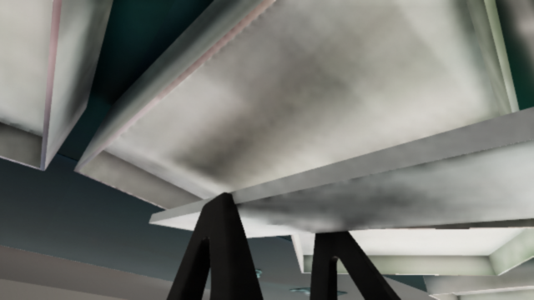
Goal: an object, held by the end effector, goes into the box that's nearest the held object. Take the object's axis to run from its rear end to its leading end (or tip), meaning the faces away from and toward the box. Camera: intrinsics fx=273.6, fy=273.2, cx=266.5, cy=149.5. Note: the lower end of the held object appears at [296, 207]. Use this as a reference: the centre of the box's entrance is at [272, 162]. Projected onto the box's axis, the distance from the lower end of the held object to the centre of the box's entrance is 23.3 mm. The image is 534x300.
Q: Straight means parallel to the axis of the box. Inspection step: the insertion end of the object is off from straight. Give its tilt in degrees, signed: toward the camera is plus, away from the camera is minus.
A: 13°

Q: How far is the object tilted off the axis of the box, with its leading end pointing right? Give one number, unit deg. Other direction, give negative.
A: 1

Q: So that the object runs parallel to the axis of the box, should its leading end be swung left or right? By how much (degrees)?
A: 1 degree left

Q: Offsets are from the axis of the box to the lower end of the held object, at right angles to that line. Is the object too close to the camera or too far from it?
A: Too close

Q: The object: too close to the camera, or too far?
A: Too close

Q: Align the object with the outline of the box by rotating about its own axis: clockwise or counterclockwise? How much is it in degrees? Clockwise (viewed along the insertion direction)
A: 6 degrees clockwise
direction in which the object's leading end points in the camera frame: [0.07, -0.91, 0.42]
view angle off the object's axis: 77 degrees
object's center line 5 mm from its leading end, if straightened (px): [296, 219]
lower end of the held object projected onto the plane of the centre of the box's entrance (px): [295, 161]
